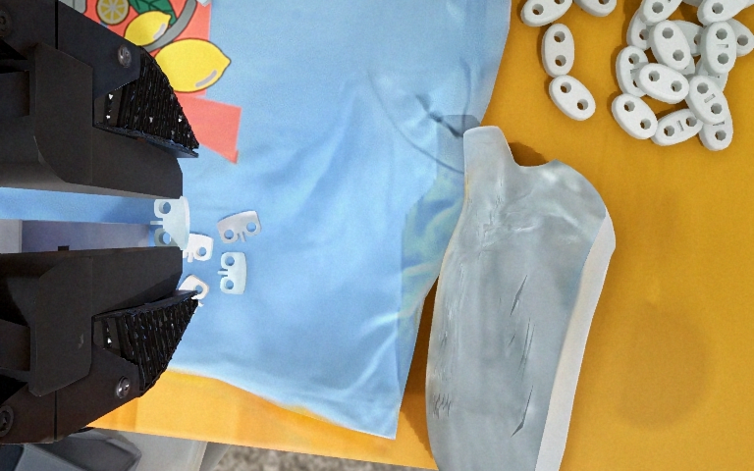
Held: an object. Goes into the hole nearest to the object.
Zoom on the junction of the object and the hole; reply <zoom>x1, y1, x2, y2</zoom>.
<zoom>0, 110, 260, 370</zoom>
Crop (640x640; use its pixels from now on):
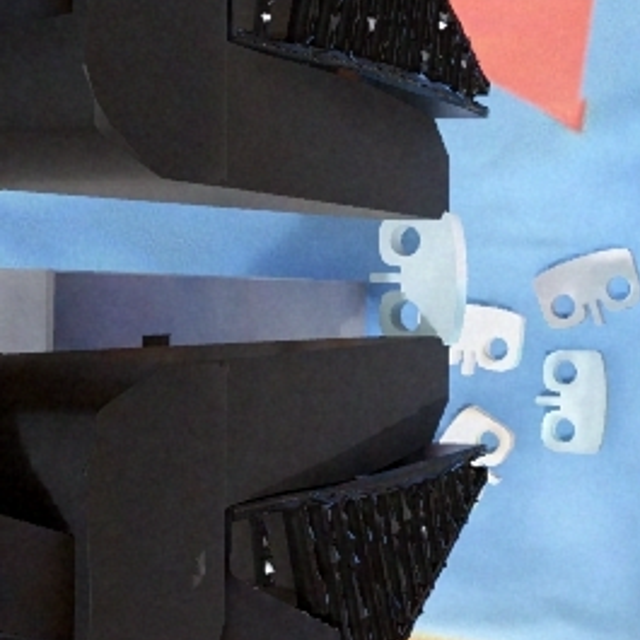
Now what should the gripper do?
Tilt the object's back end 5.6 deg away from the camera, pivoting on its leading end. Shift the object 19.2 mm down in the image and 8.7 mm toward the camera. Then slide it straight in.
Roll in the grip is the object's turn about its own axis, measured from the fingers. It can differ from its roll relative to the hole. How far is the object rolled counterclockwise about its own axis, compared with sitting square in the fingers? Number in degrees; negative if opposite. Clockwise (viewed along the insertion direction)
0.5
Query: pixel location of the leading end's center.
(375,277)
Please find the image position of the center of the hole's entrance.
(154,416)
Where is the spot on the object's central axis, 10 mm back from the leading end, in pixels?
(445,278)
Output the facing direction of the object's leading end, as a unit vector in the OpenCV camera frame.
[-0.99, -0.01, 0.11]
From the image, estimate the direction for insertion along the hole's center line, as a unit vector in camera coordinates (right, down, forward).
[-1.00, -0.02, 0.01]
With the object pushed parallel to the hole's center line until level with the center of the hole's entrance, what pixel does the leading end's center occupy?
(195,273)
